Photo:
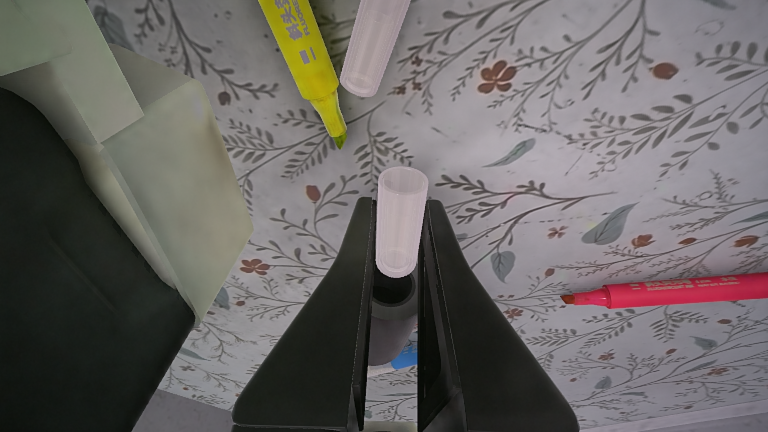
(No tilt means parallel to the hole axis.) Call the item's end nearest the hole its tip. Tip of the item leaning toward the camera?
Yes

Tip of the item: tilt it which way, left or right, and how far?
10° to the left

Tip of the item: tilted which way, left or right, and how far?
10° to the right
